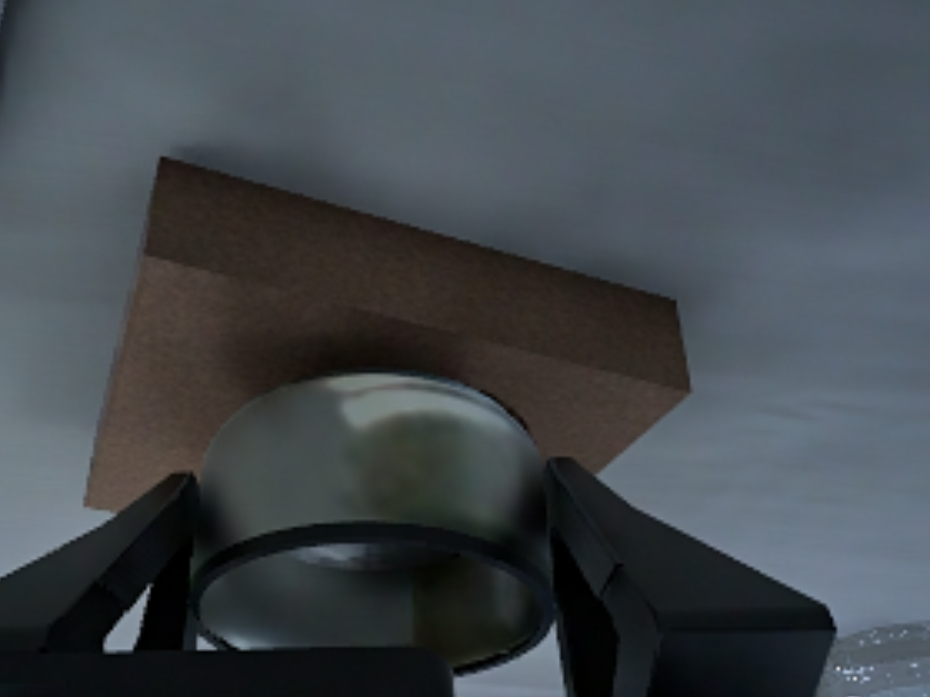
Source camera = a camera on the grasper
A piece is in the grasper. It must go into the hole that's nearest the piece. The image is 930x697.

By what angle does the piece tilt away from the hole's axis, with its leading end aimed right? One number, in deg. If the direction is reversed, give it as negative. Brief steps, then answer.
Leading end at (371, 456)
30 mm back along its center line: (369, 584)
If it were straight, that would be at (369, 585)
The difference has a component of 0.2 px left
At about 5.05 px/mm, that's 0.2 / 5.05 = 0.0 mm
Its tail end leans asin(0.0 / 30) = 0° that way
Answer: 0
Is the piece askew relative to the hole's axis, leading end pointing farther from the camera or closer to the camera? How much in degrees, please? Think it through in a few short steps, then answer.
Leading end at (371, 456)
30 mm back along its center line: (369, 584)
If it were straight, that would be at (369, 585)
The difference has a component of 1.0 px closer to the camera
At about 2.09 px/mm, that's 1.0 / 2.09 = 0.5 mm
Its tail end leans asin(0.5 / 30) = 1° that way, so its leading end points farther from the camera
Answer: Farther, 1°
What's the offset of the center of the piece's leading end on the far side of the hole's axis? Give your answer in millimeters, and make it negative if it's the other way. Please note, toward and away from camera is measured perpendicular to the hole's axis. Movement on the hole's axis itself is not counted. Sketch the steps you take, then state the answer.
Leading end at (371, 456), hole at (385, 461)
Gap along the axis ≈ 15.1 mm
Pushed straight in, it lands at (372, 398)
Its miss has a component of 62.7 px closer to the camera
Scale that way ≈ 2.39 px/mm
Offset = 62.7 / 2.39 = 26.2 mm
Answer: -26.2
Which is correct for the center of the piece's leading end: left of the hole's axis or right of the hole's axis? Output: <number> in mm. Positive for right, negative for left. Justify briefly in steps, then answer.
Leading end at (371, 456), hole at (385, 461)
Gap along the axis ≈ 15.1 mm
Pushed straight in, it lands at (372, 398)
Its miss has a component of 13.8 px left
Scale that way ≈ 4.32 px/mm
Offset = 13.8 / 4.32 = 3.2 mm
Answer: -3.2
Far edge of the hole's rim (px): (384, 529)
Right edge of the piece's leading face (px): (523, 457)
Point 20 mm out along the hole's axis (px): (385, 534)
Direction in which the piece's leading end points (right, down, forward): [0.04, -0.88, 0.48]
